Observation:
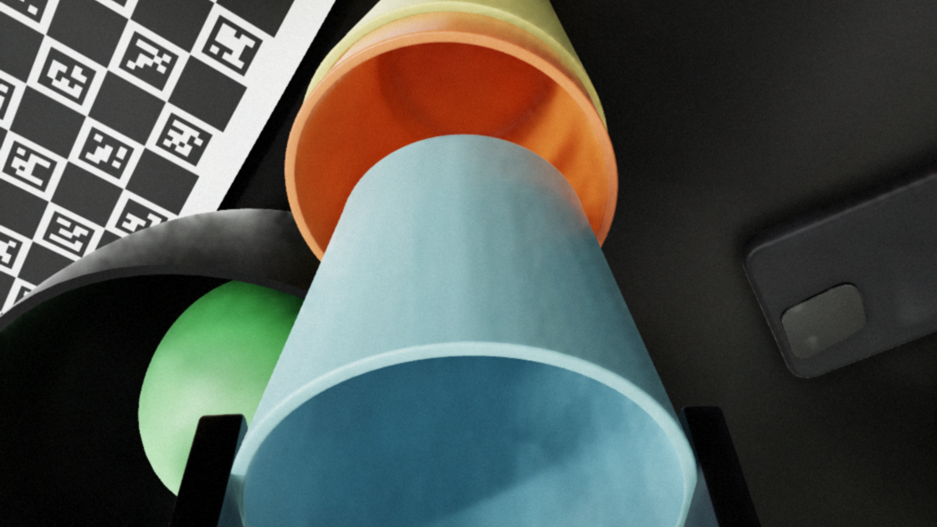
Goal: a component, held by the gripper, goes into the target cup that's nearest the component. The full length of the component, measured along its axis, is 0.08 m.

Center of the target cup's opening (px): [452, 193]
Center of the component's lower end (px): [465, 238]
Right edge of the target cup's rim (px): [605, 212]
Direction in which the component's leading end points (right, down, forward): [-0.07, -0.63, 0.78]
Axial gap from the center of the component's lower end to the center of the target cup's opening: 4.6 mm
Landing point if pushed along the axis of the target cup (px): [466, 228]
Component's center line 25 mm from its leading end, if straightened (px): [458, 301]
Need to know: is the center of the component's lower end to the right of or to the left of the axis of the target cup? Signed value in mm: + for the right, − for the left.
4.1
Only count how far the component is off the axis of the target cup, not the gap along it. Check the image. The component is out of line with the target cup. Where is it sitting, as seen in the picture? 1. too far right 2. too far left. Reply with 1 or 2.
1
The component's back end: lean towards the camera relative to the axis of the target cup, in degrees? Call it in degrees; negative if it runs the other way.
-2
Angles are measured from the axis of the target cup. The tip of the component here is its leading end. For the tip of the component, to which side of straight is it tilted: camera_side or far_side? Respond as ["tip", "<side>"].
["tip", "camera_side"]
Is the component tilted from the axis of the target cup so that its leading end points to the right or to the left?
Left
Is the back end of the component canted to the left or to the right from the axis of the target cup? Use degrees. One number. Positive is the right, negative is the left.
4
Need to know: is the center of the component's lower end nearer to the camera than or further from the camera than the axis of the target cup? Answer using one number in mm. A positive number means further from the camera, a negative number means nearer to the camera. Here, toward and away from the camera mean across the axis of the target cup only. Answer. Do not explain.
9.2
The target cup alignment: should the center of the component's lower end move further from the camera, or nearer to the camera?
Nearer
